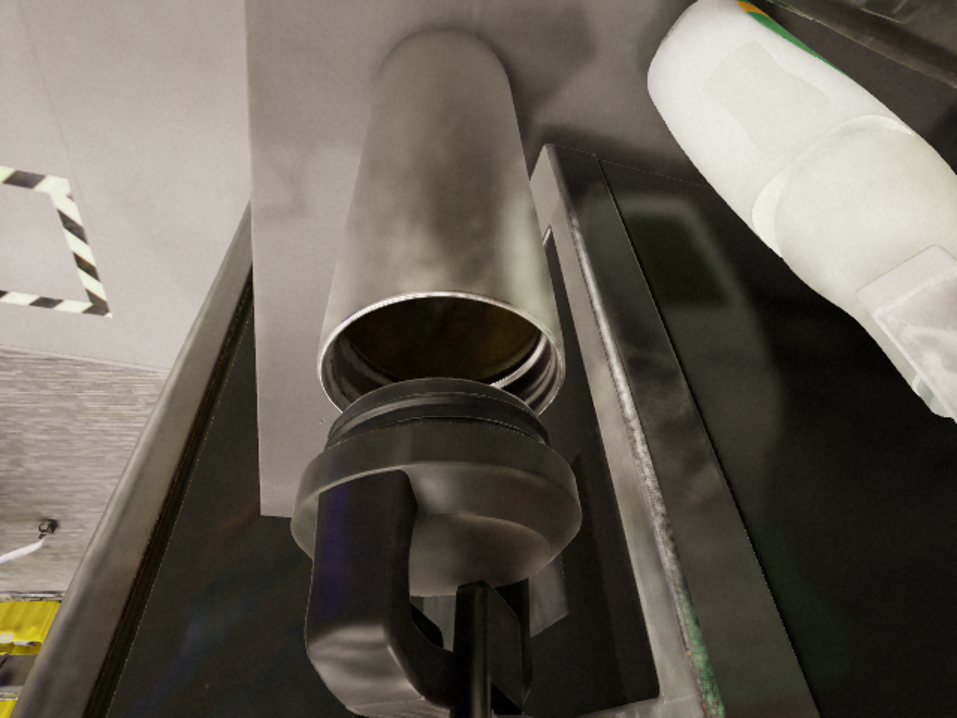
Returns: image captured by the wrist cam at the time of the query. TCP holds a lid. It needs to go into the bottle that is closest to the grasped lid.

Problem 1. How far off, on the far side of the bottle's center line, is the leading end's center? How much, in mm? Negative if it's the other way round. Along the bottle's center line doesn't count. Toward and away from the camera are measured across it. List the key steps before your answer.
Leading end at (439,439), bottle at (443,383)
Gap along the axis ≈ 12.5 mm
Pushed straight in, it lands at (440,405)
Its miss has a component of 22.0 px further from the camera
Scale that way ≈ 1.9 px/mm
Offset = 22.0 / 1.9 = 11.6 mm
So: 11.6

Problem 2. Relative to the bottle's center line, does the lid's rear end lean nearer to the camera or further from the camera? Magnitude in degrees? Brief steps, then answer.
If it were straight, the lid would be seen about 59° from end-on
It's seen about 58° from end-on
Its rear end leans 59 - 58 = 1° nearer to the camera, so its leading end points further from the camera
So: Nearer, 1°
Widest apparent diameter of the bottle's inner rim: 234 px
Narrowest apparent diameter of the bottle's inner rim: 145 px
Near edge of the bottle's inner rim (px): (444,296)
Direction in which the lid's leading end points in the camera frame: [-0.05, -0.75, 0.66]
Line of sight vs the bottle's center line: 53°
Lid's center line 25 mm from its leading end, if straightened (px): (439,519)
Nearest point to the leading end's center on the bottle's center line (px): (442,418)
